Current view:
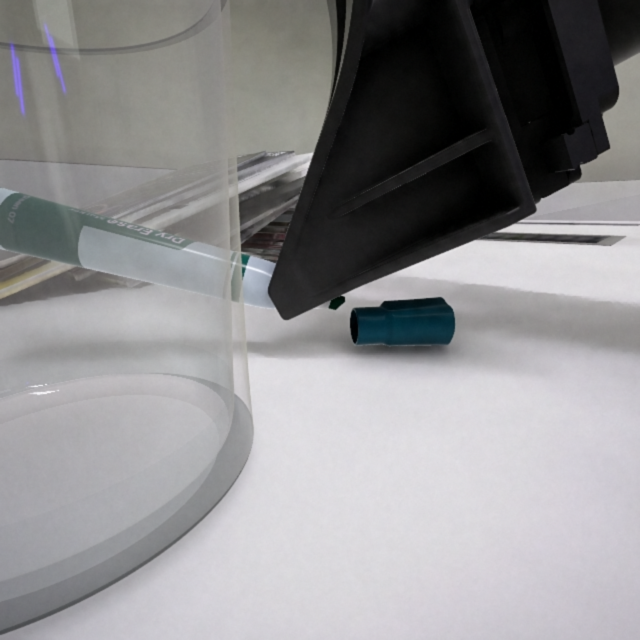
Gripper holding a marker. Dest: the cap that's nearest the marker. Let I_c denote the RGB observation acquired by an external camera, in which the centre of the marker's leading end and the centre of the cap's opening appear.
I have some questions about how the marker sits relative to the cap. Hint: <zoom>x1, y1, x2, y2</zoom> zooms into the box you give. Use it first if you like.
<zoom>260, 260, 420, 420</zoom>
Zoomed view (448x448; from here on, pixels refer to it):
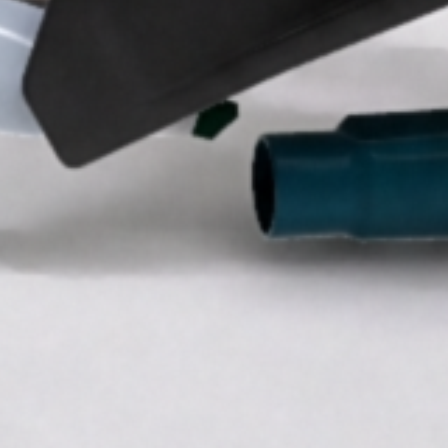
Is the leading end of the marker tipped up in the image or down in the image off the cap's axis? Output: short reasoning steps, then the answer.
Leading end at (234, 119)
20 mm back along its center line: (83, 81)
If it were straight, that would be at (79, 125)
The difference has a component of 44.5 px up in the image
At about 7.94 px/mm, that's 44.5 / 7.94 = 5.6 mm
Its rear end leans asin(5.6 / 20) = 16° that way, so its leading end points down in the image
=> Down
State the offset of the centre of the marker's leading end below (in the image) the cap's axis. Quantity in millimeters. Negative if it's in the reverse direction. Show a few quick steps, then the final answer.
Leading end at (234, 119), cap at (263, 186)
Gap along the axis ≈ 3.8 mm
Pushed straight in, it lands at (263, 117)
Its miss has a component of 69.0 px up in the image
Scale that way ≈ 7.7 px/mm
Offset = 69.0 / 7.7 = 9.0 mm
=> -9.0
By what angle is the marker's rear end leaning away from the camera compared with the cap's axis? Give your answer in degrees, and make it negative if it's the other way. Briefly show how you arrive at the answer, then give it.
If it were straight, the marker would be seen about 78° from end-on
It's seen about 80° from end-on
Its rear end leans 80 - 78 = 2° farther from the camera, so its leading end points closer to the camera
=> 2
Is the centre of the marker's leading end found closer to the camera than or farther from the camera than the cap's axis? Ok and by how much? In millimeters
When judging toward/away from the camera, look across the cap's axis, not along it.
2.1 mm closer
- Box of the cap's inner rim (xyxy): [252, 139, 274, 234]
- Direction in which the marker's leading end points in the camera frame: [0.96, 0.23, 0.12]
